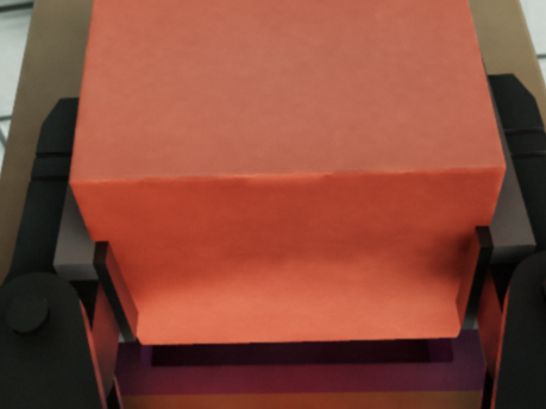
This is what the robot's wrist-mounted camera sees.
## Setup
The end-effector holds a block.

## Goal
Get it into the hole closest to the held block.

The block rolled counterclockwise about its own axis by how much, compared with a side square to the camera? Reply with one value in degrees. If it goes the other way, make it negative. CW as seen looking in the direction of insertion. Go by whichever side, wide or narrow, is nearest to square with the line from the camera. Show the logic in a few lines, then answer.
Across its leading end, its midline runs from x=149, y=217 to x=436, y=205
Square to the camera, that would run from x=149, y=221 to x=436, y=201
So it's rolled about 2° clockwise
So: -2
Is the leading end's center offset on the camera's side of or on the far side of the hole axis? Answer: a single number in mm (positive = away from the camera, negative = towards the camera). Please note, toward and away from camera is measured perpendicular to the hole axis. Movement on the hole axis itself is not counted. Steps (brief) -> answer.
Leading end at x=291, y=211, hole at x=290, y=231
Gap along the axis ≈ 5.8 mm
Pushed straight in, it lands at x=290, y=228
Its miss has a component of 2.9 px away from the camera
Scale that way ≈ 4.92 px/mm
Offset = 2.9 / 4.92 = 0.6 mm
So: 0.6
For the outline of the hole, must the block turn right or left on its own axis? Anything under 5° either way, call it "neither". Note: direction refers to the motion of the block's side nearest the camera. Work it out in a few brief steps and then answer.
Across its leading end, its midline runs from x=149, y=217 to x=436, y=205
Matched to the hole, that would run from x=149, y=219 to x=436, y=203
So it's rolled about 1° left
So: neither
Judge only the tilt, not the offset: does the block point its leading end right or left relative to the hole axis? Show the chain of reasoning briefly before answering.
Leading end at x=291, y=211
50 mm back along its center line: x=276, y=17
If it were straight, that would be at x=307, y=15
The difference has a component of 30.8 px left
At about 7.68 px/mm, that's 30.8 / 7.68 = 4.0 mm
Its tail end leans asin(4.0 / 50) = 5° that way, so its leading end points right
So: right
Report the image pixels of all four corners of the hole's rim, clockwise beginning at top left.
x=155, y=123, x=413, y=120, x=455, y=362, x=140, y=366
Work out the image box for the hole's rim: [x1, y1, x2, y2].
[140, 120, 455, 366]
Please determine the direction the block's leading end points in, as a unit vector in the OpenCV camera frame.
[0.09, 0.64, 0.77]
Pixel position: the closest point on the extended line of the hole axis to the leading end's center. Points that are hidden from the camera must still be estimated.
x=291, y=214
